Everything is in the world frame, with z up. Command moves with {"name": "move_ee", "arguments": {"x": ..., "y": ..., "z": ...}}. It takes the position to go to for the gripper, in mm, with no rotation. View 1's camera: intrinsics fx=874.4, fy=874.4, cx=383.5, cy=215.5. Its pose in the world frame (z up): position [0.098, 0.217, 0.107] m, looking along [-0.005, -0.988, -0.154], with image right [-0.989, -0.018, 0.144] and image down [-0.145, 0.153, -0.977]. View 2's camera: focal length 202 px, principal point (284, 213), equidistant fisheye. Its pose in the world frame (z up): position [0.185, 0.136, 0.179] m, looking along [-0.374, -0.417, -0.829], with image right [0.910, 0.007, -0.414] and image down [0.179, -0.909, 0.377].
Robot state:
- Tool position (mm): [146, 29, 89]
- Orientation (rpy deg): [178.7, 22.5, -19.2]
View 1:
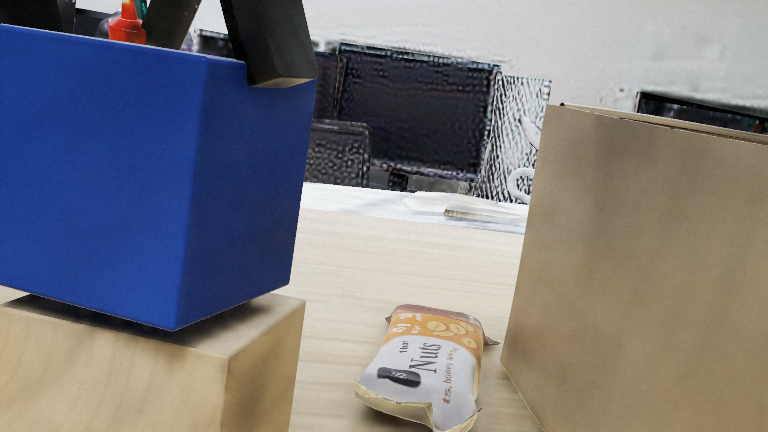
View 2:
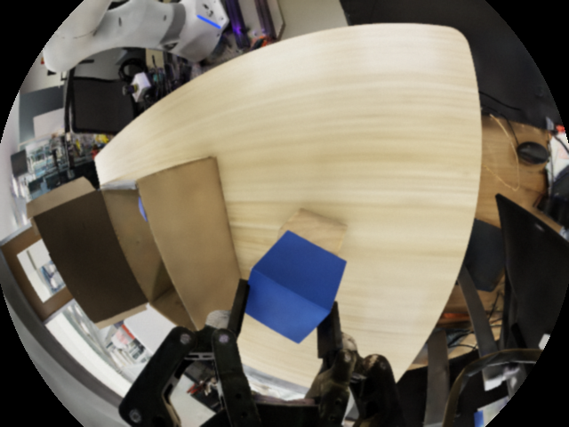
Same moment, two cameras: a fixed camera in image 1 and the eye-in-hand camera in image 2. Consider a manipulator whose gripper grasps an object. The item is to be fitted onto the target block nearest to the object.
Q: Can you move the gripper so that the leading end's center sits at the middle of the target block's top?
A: {"name": "move_ee", "arguments": {"x": 140, "y": 26, "z": 84}}
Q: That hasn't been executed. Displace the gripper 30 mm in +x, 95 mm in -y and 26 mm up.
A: {"name": "move_ee", "arguments": {"x": 176, "y": -66, "z": 115}}
